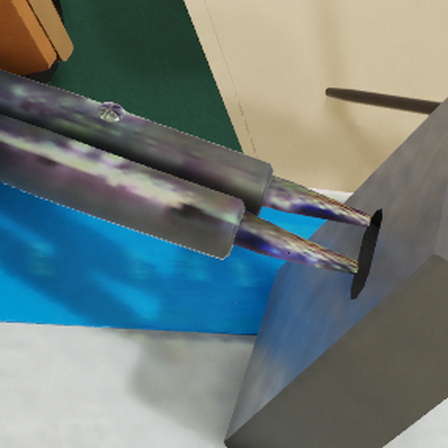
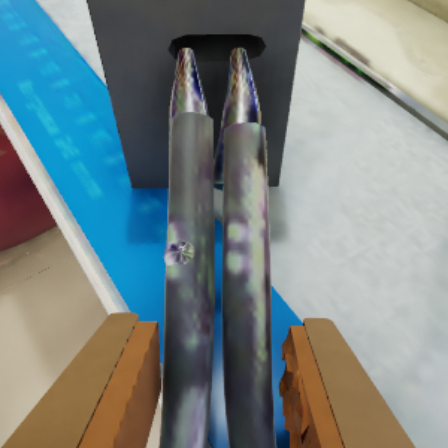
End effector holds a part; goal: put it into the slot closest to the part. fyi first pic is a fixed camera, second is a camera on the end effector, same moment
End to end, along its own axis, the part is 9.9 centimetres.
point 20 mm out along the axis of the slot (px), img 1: [250, 182]
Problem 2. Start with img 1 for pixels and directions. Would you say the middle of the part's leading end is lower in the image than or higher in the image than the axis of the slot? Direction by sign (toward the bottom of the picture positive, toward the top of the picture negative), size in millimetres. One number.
-0.9
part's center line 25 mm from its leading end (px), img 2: [212, 168]
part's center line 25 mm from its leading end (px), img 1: [202, 189]
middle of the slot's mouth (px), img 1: [366, 253]
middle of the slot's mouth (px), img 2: [217, 48]
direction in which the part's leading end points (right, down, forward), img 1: [0.94, 0.32, -0.11]
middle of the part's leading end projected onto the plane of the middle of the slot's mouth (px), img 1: [368, 247]
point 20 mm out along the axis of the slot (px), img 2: [218, 115]
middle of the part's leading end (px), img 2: [212, 48]
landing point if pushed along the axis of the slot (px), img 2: [212, 46]
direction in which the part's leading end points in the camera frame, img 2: [-0.01, -0.97, 0.23]
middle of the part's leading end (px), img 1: [364, 245]
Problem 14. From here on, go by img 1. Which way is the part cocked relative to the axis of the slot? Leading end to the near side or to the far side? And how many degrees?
near side, 13 deg
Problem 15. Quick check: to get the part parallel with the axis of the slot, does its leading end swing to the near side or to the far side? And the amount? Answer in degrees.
far side, 13 deg
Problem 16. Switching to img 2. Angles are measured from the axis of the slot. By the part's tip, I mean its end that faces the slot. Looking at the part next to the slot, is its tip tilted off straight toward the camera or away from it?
Its tip is tilted off toward the camera.
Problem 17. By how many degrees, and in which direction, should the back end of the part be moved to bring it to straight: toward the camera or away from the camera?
18°, toward the camera
